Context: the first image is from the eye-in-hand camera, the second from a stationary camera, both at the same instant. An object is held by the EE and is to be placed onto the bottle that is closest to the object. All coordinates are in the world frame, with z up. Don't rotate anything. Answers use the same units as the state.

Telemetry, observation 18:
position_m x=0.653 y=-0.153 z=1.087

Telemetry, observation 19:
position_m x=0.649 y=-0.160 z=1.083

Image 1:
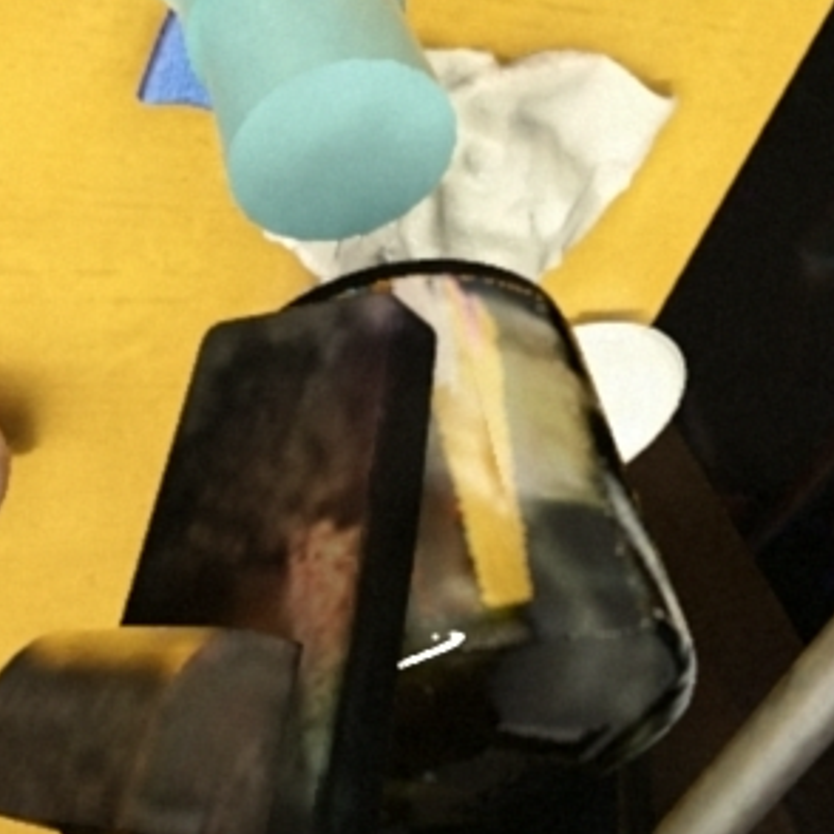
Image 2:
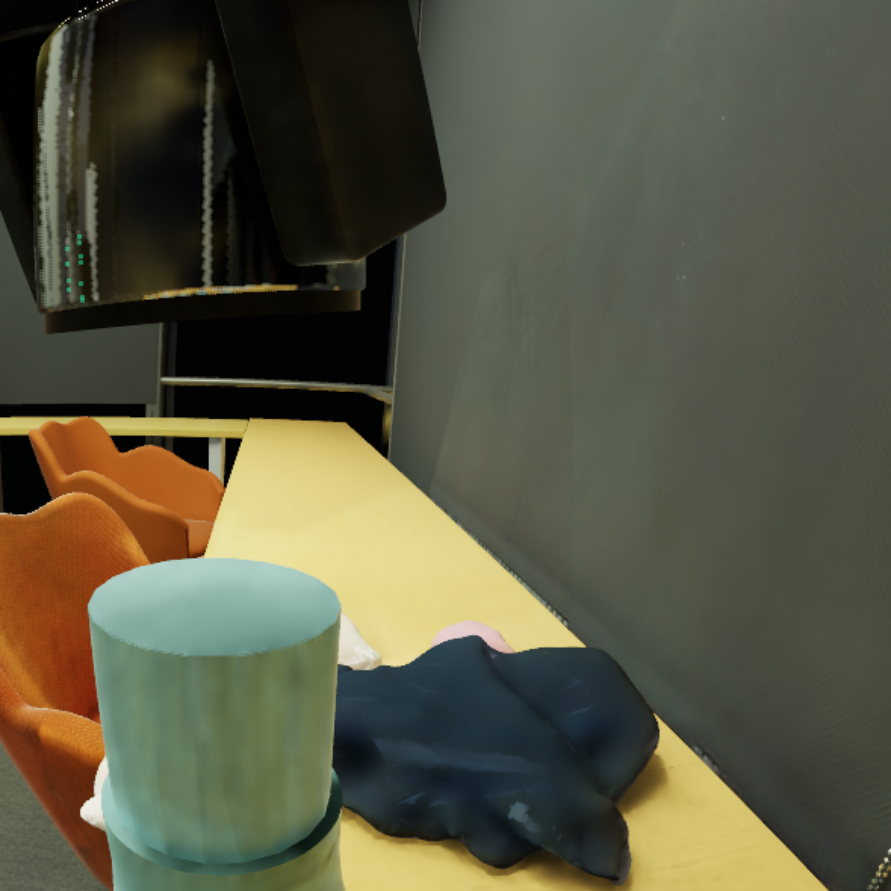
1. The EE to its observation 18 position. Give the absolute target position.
x=0.653 y=-0.153 z=1.087
